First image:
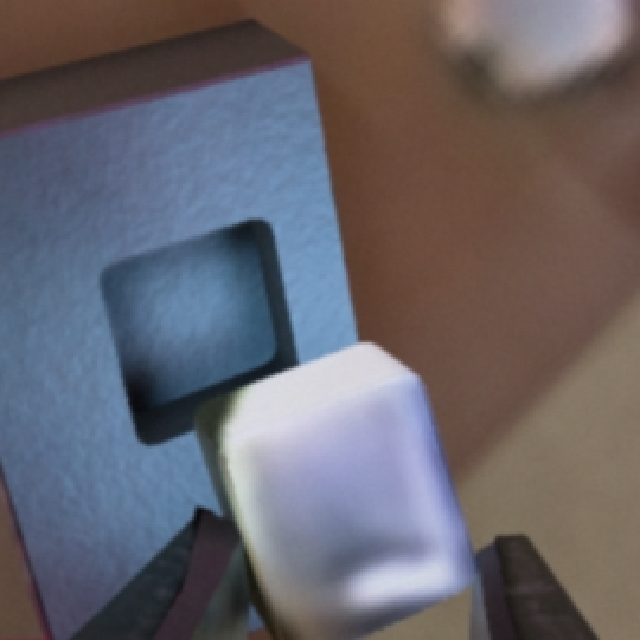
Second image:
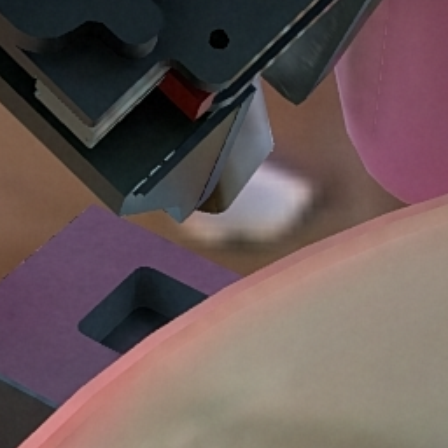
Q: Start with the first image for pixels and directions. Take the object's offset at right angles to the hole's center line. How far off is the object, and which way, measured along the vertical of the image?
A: 2.5 mm toward the bottom
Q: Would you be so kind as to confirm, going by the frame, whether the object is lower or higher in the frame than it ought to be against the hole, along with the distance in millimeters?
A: Lower, 2.5 mm
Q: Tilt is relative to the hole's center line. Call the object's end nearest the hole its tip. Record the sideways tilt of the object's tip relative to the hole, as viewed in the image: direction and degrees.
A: Right, 5.7°
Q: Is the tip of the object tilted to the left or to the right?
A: The tip is tilted to the right.
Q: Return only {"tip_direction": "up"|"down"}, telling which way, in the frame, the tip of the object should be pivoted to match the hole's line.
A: {"tip_direction": "up"}
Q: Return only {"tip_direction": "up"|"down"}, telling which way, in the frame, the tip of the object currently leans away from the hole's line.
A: {"tip_direction": "down"}
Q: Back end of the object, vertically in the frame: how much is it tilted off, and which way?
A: 12.5°, up
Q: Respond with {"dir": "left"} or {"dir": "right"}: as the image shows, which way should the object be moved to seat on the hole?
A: {"dir": "left"}
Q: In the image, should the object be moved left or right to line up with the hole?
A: Left
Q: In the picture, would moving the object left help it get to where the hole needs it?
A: Yes
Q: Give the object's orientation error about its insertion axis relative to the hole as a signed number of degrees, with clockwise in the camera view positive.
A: -3.5°
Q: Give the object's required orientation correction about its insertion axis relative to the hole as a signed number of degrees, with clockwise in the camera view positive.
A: 3.5°
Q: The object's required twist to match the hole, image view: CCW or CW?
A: CW
